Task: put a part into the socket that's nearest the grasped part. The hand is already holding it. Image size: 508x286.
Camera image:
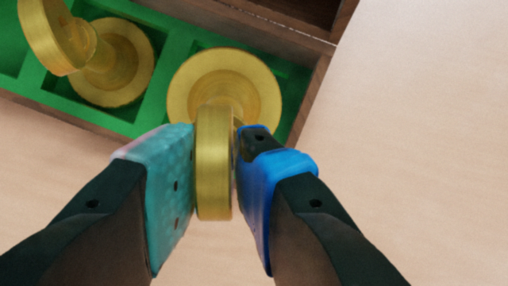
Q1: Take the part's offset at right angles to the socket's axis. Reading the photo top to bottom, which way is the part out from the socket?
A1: Toward the bottom
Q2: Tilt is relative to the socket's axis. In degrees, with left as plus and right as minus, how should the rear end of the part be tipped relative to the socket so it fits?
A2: +3.2°
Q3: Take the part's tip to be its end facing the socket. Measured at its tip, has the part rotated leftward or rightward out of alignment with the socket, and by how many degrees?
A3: Leftward, 3.2°
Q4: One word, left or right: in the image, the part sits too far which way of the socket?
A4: right
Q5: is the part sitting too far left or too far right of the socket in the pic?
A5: too far right
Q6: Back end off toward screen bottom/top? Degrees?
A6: Toward screen bottom, 19.8°
